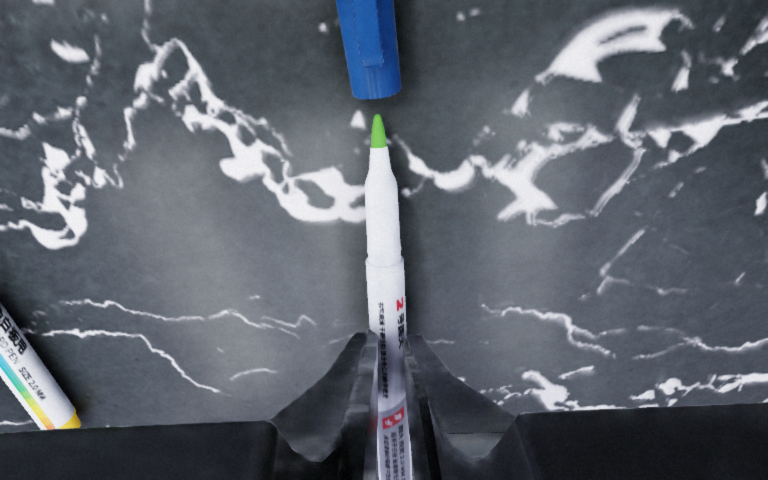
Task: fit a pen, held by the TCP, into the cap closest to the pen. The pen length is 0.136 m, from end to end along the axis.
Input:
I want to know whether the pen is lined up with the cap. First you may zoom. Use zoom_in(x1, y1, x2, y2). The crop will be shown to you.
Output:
zoom_in(270, 30, 470, 230)
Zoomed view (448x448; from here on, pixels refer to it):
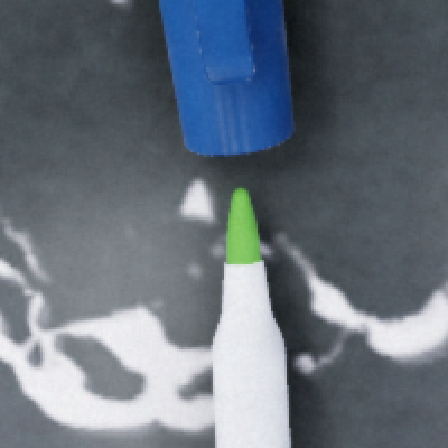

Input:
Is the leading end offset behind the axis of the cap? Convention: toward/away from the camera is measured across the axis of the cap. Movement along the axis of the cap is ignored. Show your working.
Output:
Leading end at (240, 187), cap at (239, 137)
Gap along the axis ≈ 6.2 mm
Pushed straight in, it lands at (232, 128)
Its miss has a component of 10.4 px away from the viewer
Scale that way ≈ 2.94 px/mm
Offset = 10.4 / 2.94 = 3.5 mm
Answer: yes

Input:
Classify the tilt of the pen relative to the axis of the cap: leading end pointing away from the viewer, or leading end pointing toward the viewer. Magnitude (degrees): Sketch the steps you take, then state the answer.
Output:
Leading end at (240, 187)
20 mm back along its center line: (249, 373)
If it were straight, that would be at (264, 359)
The difference has a component of 14.8 px toward the viewer
At about 4.16 px/mm, that's 14.8 / 4.16 = 3.6 mm
Its rear end leans asin(3.6 / 20) = 10° that way, so its leading end points away from the viewer
Answer: away, 10 deg

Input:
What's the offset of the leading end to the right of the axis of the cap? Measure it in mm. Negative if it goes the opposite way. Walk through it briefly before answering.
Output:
Leading end at (240, 187), cap at (239, 137)
Gap along the axis ≈ 6.2 mm
Pushed straight in, it lands at (232, 128)
Its miss has a component of 6.1 px to the left
Scale that way ≈ 10.1 px/mm
Offset = 6.1 / 10.1 = 0.6 mm
Answer: -0.6

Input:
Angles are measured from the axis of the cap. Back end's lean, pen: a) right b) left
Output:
b

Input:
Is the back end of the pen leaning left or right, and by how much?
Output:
Left, 5°
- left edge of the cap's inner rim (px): (192, 144)
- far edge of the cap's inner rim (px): (237, 124)
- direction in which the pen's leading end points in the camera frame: [-0.05, -0.92, -0.38]
